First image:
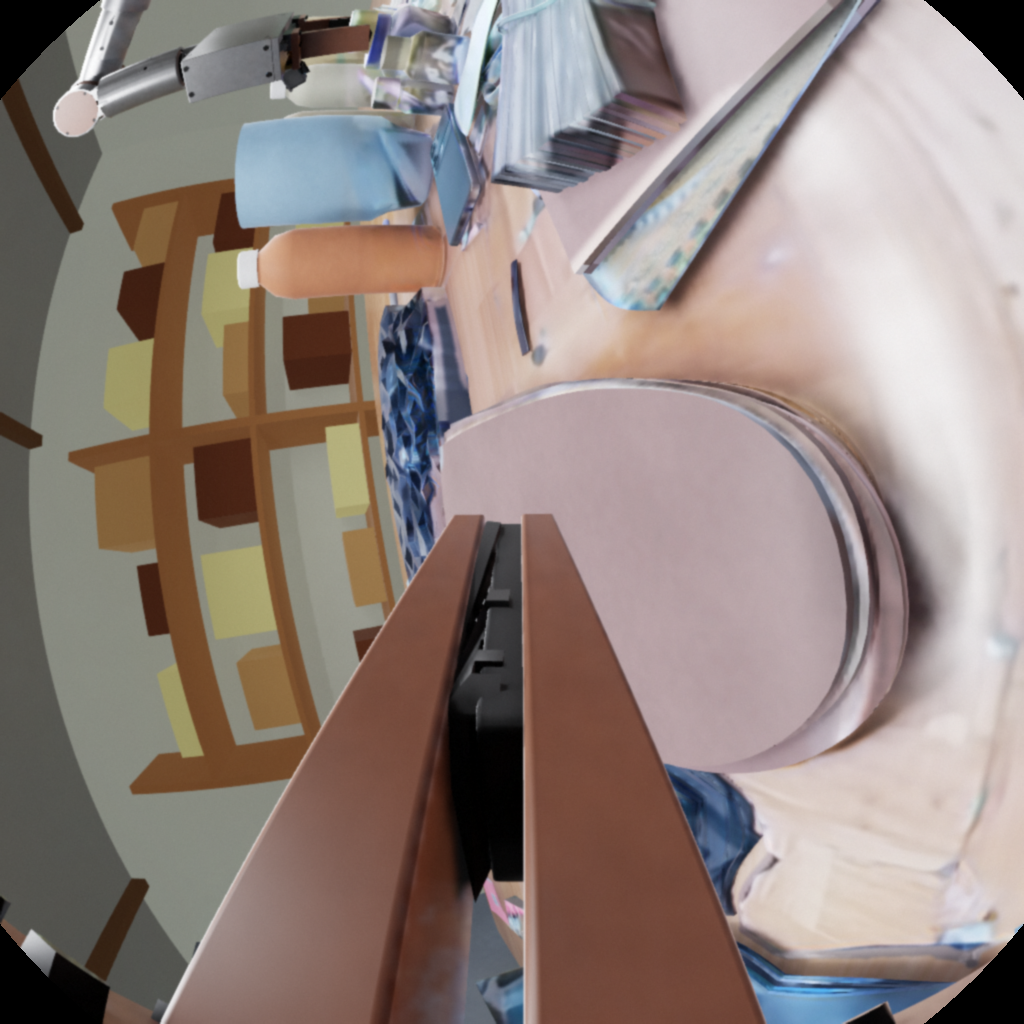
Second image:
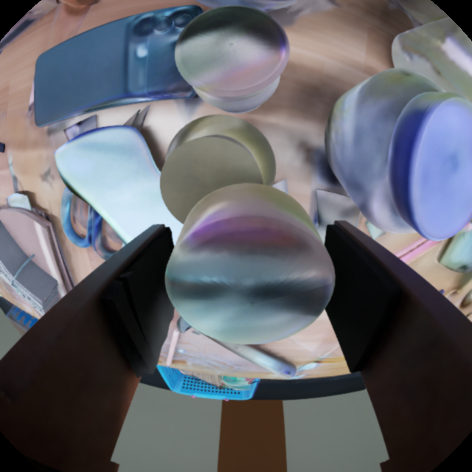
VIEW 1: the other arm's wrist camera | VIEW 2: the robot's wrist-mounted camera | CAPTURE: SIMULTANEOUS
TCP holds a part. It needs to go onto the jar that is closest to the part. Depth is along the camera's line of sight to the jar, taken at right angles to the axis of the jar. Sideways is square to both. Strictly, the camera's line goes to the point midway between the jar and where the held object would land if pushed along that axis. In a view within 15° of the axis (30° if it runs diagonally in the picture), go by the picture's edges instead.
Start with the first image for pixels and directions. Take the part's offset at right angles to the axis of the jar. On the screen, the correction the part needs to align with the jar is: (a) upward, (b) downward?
(b) downward

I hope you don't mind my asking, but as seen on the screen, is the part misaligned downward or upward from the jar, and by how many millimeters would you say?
Upward, 21.3 mm

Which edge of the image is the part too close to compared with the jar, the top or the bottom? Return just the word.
top
